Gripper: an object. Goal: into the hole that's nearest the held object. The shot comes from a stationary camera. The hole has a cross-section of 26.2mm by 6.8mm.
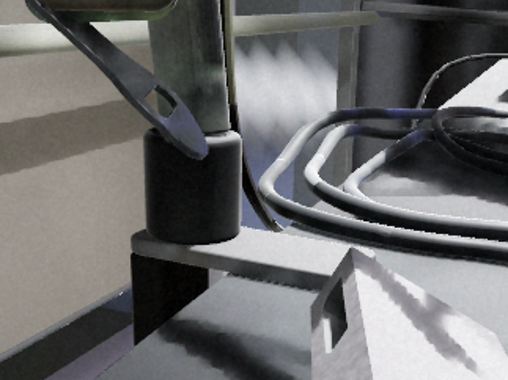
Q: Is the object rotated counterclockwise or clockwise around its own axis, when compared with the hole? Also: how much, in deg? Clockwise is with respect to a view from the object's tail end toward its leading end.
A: Clockwise, 2 degrees

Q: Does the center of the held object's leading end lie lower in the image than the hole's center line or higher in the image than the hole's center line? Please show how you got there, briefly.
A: Leading end at (206, 155), hole at (334, 315)
Gap along the axis ≈ 33.1 mm
Pushed straight in, it lands at (374, 258)
Its miss has a component of 69.8 px up in the image
Scale that way ≈ 5.65 px/mm
Offset = 69.8 / 5.65 = 12.4 mm
Final answer: Higher

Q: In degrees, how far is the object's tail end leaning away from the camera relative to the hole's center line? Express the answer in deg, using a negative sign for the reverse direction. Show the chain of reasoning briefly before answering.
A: If it were straight, the object would be seen about 89° from end-on
It's seen about 84° from end-on
Its tail end leans 89 - 84 = 5° towards the camera, so its leading end points away from the camera
Final answer: -5

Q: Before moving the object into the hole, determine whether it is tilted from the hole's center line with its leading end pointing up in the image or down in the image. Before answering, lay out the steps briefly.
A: Leading end at (206, 155)
20 mm back along its center line: (113, 59)
If it were straight, that would be at (94, 86)
The difference has a component of 31.8 px up in the image
At about 6.42 px/mm, that's 31.8 / 6.42 = 5.0 mm
Its tail end leans asin(5.0 / 20) = 14° that way, so its leading end points down in the image
Final answer: Down
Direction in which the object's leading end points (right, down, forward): [0.65, 0.66, 0.37]
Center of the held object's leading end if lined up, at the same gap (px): (168, 219)
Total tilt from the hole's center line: 15 degrees
